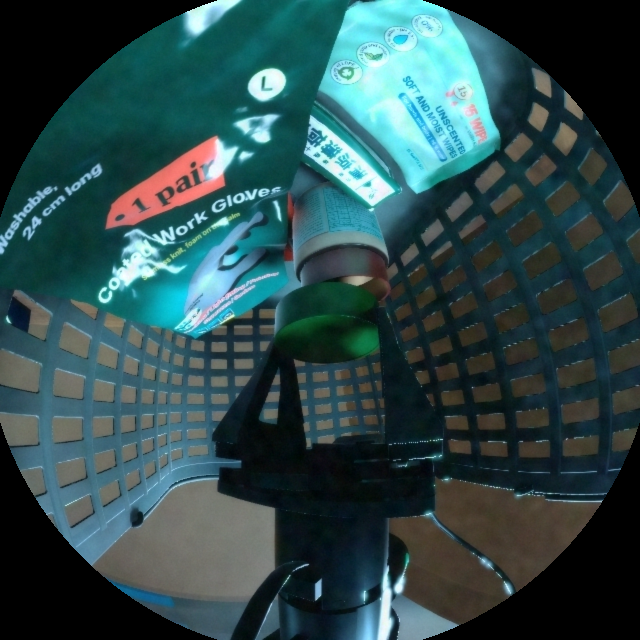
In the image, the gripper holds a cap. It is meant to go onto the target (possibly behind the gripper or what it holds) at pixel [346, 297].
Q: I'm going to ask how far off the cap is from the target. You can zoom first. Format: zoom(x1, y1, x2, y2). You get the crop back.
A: zoom(230, 190, 450, 410)
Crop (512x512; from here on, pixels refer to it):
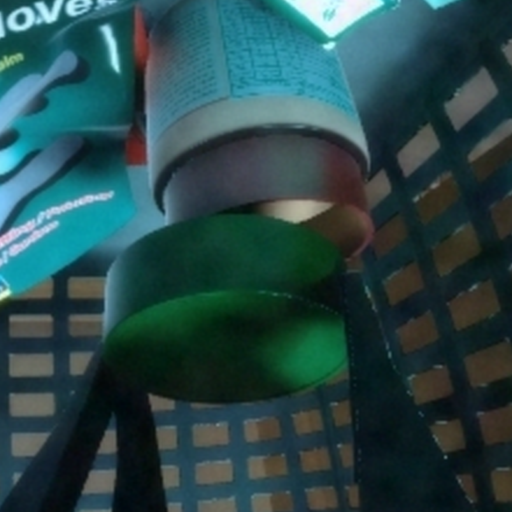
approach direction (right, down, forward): [-0.10, -0.94, 0.32]
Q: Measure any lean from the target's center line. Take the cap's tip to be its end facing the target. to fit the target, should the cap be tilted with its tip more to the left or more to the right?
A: left
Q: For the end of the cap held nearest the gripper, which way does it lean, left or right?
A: left
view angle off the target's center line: 67 degrees
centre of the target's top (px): (272,249)
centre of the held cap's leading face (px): (228,292)
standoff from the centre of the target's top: 11.6 mm
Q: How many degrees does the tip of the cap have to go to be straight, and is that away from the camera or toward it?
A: 13°, toward the camera
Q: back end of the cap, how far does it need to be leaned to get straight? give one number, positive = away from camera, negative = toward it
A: +13°
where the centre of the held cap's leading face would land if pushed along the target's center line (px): (223,254)
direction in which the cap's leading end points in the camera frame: [-0.03, -0.86, 0.52]
